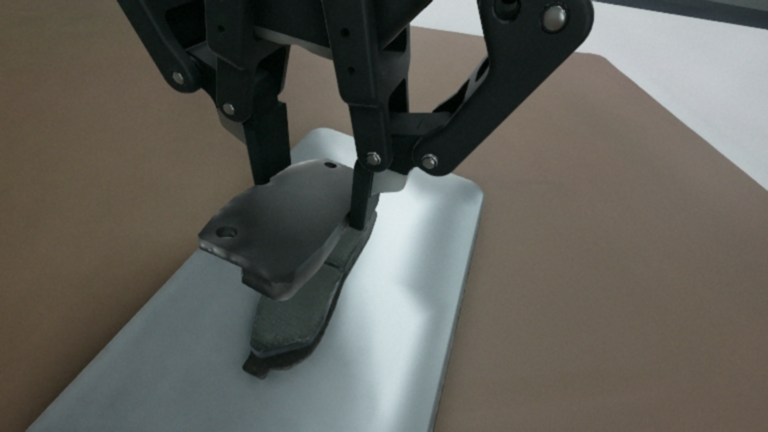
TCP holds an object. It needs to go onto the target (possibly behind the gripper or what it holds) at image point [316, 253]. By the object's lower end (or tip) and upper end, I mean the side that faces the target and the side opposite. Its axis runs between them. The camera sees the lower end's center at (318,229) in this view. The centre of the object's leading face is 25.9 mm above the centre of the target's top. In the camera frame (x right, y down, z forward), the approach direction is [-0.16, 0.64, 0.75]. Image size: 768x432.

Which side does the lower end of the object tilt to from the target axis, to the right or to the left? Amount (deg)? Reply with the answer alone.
left, 7 degrees
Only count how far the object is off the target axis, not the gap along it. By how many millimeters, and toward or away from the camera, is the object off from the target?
4.7 mm toward the camera.
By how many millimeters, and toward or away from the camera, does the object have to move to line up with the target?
4.7 mm away from the camera.
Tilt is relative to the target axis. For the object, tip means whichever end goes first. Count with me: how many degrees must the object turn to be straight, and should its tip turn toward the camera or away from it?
16 degrees, away from the camera.
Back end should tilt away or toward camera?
toward
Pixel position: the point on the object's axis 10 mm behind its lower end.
(322,210)
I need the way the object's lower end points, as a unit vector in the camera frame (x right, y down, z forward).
[-0.25, 0.82, 0.51]
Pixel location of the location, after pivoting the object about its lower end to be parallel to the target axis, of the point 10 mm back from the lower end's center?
(318,215)
